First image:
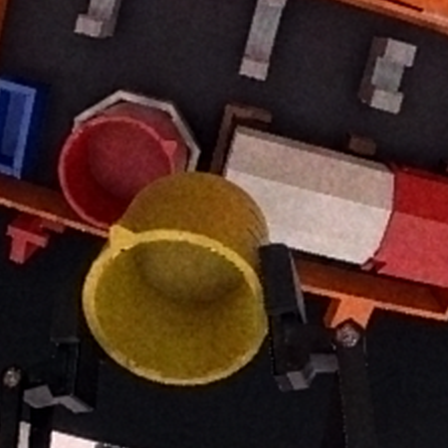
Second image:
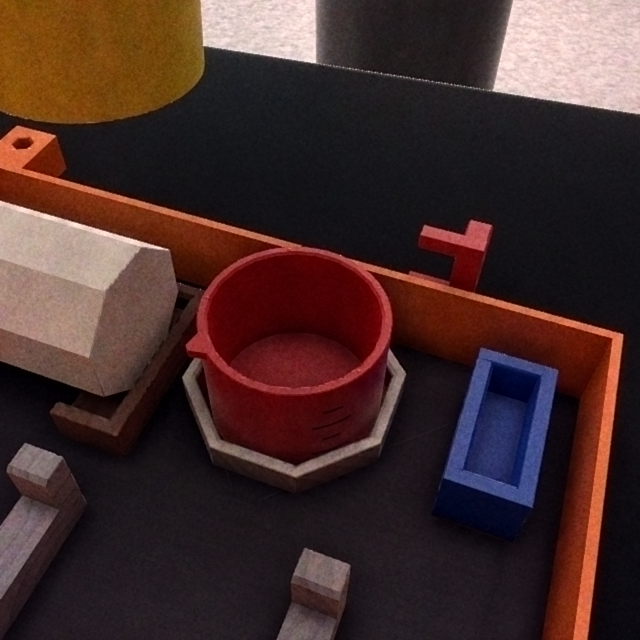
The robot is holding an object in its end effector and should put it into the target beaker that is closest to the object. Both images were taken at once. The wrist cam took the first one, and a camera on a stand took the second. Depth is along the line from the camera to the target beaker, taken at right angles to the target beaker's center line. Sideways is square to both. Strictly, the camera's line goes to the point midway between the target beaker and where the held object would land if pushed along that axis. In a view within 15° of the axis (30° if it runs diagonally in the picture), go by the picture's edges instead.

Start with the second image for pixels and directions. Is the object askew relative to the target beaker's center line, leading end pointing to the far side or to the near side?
Near side

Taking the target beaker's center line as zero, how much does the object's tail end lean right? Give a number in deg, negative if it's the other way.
+3

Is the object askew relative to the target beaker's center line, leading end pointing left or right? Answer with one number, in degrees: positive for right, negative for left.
-3

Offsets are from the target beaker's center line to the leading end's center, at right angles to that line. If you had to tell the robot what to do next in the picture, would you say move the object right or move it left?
I'd say move it right.

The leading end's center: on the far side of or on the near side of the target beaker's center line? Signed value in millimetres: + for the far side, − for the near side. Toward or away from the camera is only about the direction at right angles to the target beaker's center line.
+13.5

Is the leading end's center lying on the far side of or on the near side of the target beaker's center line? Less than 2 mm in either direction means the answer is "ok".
Far side
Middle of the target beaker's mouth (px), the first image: (116, 174)
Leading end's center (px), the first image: (195, 241)
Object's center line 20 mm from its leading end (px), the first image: (186, 271)
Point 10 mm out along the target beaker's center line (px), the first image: (110, 180)
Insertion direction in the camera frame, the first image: [0.12, -0.15, 0.98]
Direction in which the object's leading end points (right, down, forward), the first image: [0.15, -0.22, 0.96]
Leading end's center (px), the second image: (89, 65)
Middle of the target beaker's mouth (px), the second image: (295, 313)
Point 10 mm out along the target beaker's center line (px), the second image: (294, 290)
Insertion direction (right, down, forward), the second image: [-0.02, 0.65, 0.76]
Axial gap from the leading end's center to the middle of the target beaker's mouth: 72.9 mm
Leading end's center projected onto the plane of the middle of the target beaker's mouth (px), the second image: (147, 297)
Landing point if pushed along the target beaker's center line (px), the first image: (210, 179)
